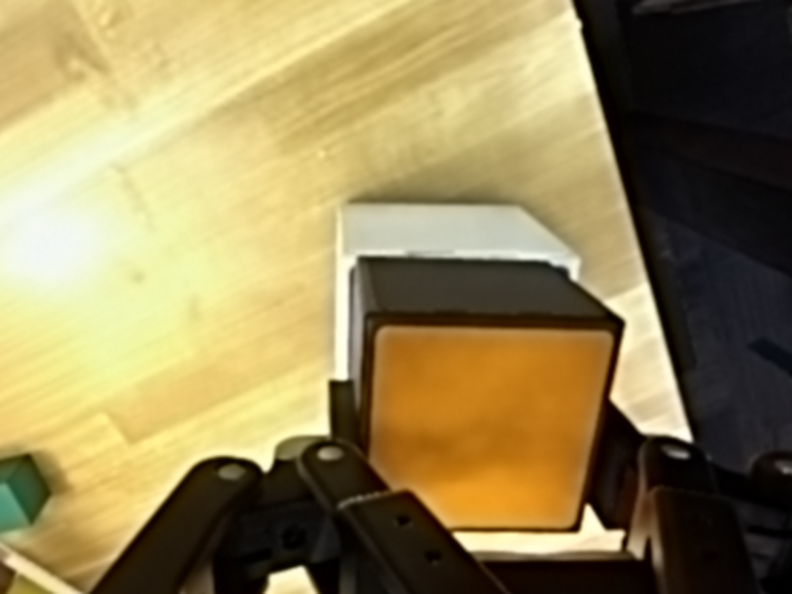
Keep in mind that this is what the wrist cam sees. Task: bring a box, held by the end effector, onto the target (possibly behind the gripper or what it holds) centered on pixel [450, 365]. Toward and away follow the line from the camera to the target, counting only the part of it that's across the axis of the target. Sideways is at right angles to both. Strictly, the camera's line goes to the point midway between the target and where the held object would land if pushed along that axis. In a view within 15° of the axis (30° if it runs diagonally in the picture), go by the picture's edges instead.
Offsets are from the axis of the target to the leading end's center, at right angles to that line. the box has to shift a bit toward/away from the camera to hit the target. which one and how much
away, 12 mm
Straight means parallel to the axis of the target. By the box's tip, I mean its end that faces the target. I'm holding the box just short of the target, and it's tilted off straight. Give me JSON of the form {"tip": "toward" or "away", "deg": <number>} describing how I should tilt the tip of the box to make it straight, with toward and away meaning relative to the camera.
{"tip": "toward", "deg": 3}
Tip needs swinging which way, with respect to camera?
Toward the camera.
